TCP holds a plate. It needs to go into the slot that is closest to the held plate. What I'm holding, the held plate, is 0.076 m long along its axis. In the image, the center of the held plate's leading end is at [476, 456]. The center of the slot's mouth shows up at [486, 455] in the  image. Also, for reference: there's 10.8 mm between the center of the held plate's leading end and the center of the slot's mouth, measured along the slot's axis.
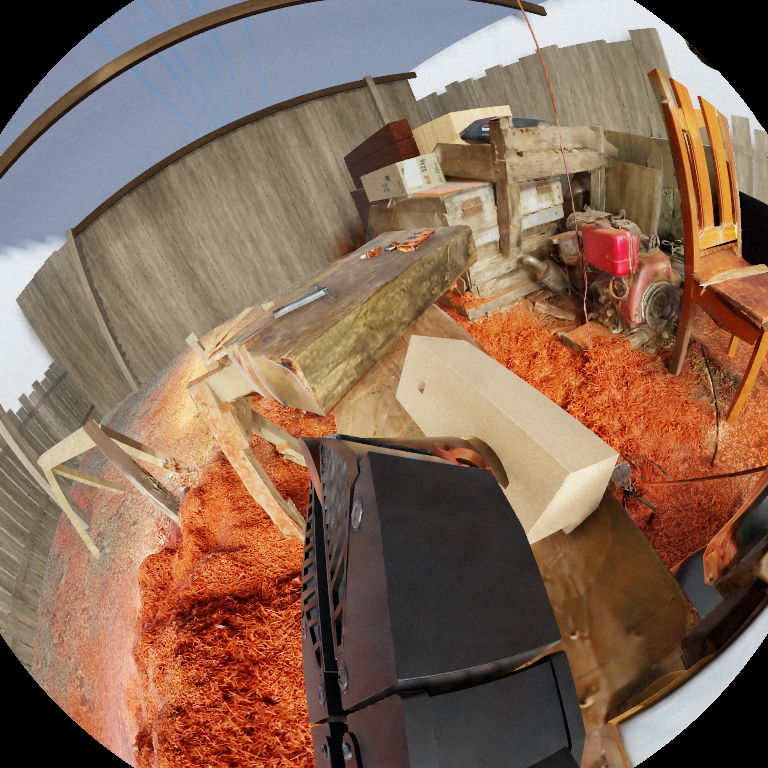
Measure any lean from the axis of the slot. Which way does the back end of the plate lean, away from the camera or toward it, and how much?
Toward the camera, 9 degrees.

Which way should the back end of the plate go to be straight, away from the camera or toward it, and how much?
Away from the camera, 9 degrees.
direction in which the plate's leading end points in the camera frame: [0.84, 0.09, 0.54]

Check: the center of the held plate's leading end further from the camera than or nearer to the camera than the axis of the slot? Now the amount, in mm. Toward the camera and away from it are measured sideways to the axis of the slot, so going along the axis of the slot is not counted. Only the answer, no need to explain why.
nearer, 5.2 mm

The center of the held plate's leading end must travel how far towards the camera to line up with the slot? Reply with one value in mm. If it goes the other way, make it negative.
-5.2
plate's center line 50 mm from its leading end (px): [380, 464]
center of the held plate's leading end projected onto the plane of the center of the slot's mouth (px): [493, 453]
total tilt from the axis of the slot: 9°
